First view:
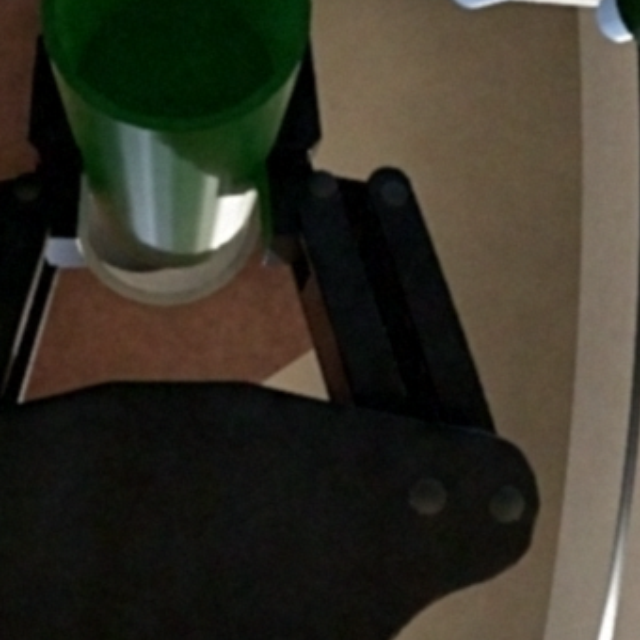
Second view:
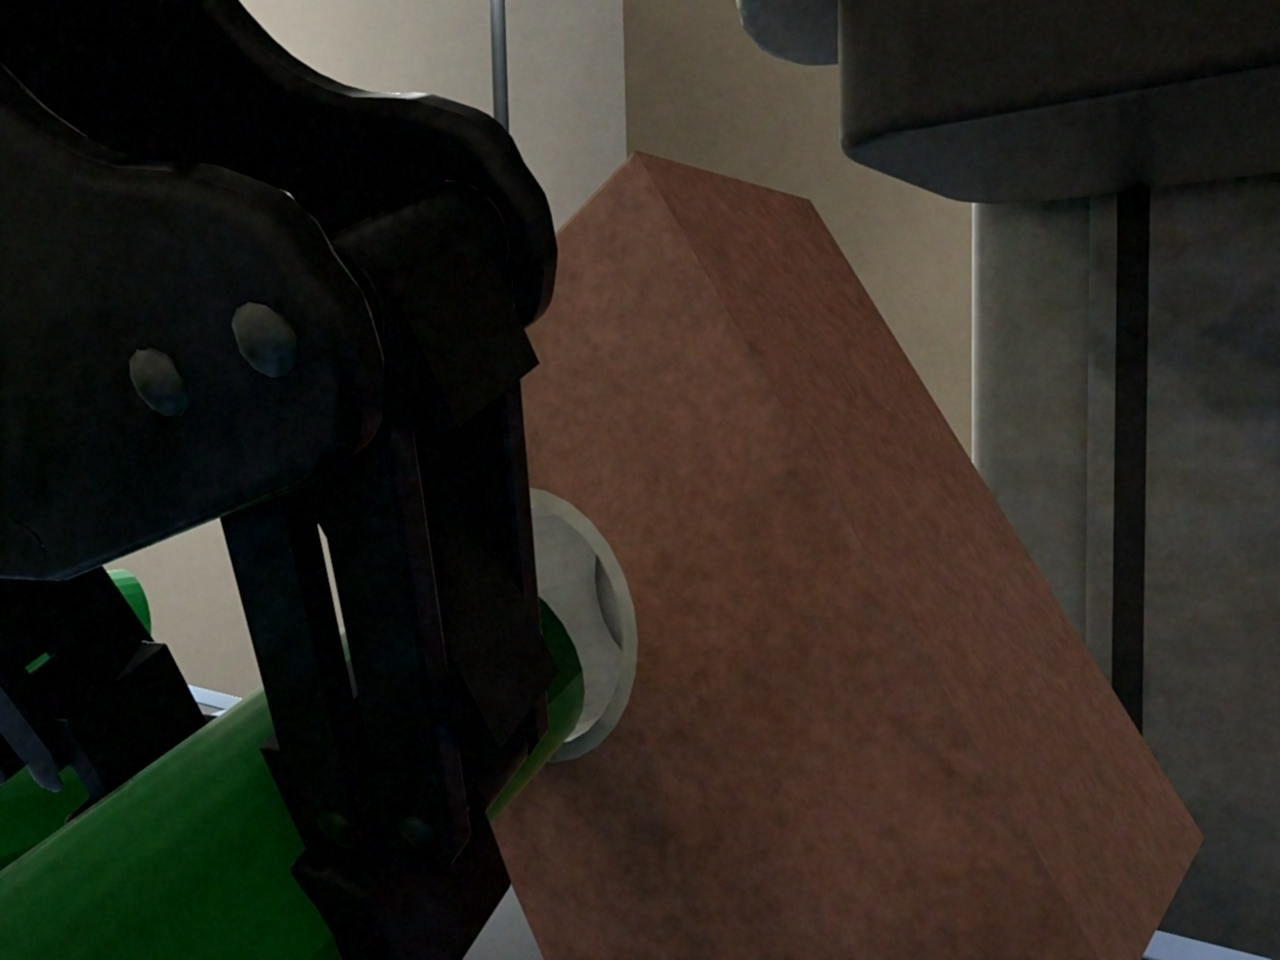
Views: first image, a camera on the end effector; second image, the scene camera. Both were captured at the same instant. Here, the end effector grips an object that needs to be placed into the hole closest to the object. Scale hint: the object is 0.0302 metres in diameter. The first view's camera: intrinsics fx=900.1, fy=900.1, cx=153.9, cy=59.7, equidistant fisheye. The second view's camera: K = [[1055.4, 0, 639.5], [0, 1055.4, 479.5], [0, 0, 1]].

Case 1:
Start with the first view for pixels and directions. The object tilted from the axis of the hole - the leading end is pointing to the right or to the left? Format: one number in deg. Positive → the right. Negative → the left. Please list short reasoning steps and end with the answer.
Leading end at (173, 191)
50 mm back along its center line: (175, 97)
If it were straight, that would be at (236, 198)
The difference has a component of 57.1 px to the left
At about 7.05 px/mm, that's 57.1 / 7.05 = 8.1 mm
Its rear end leans asin(8.1 / 50) = 9° that way, so its leading end points to the right
Answer: 9
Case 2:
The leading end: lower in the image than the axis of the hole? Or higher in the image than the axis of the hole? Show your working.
Leading end at (173, 191), hole at (167, 207)
Gap along the axis ≈ 8.4 mm
Pushed straight in, it lands at (166, 190)
Its miss has a component of 17.2 px toward the top of the picture
Scale that way ≈ 4.95 px/mm
Offset = 17.2 / 4.95 = 3.5 mm
Answer: higher
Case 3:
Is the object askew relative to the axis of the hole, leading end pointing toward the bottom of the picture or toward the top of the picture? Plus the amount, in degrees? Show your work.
Leading end at (173, 191)
50 mm back along its center line: (175, 97)
If it were straight, that would be at (236, 198)
The difference has a component of 102.2 px toward the top of the picture
At about 7.2 px/mm, that's 102.2 / 7.2 = 14.2 mm
Its rear end leans asin(14.2 / 50) = 16° that way, so its leading end points toward the bottom of the picture
Answer: down, 16 degrees
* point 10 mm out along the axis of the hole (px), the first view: (176, 209)
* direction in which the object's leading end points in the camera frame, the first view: [0.02, 0.40, 0.92]
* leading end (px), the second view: (487, 661)
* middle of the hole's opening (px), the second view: (527, 624)
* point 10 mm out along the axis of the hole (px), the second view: (476, 638)
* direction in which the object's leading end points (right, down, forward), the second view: [0.43, -0.36, 0.83]
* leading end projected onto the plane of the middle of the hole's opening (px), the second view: (529, 648)
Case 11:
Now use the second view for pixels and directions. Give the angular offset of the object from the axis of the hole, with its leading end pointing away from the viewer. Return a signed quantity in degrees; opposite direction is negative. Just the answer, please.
4
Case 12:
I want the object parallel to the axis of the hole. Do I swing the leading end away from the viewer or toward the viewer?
toward
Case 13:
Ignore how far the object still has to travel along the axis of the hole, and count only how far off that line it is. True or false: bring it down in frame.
False
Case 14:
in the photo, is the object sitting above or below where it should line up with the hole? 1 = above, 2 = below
2
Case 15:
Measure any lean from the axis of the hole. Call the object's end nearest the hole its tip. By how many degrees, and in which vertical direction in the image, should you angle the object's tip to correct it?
19° down
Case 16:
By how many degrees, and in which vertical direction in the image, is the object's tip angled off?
19° up
